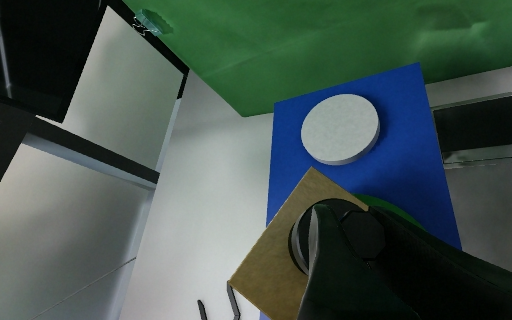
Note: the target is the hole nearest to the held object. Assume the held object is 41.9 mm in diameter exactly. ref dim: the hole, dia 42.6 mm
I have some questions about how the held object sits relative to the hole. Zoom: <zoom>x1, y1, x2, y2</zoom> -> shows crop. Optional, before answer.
<zoom>230, 160, 380, 310</zoom>
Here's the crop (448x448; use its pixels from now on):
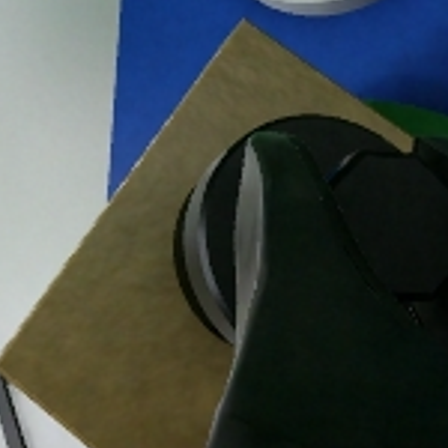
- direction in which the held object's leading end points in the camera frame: [-0.04, 0.37, 0.93]
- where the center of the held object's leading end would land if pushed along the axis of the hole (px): [249, 252]
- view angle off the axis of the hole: 17°
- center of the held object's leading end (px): [297, 246]
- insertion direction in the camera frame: [-0.06, 0.34, 0.94]
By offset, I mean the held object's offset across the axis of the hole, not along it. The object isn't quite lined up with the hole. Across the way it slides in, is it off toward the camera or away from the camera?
toward
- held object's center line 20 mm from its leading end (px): [335, 237]
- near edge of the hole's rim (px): [174, 264]
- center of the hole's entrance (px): [268, 252]
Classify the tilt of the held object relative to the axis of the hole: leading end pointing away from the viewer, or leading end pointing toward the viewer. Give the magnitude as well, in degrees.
away, 1°
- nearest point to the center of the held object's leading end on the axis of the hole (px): [320, 246]
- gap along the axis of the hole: 33 mm
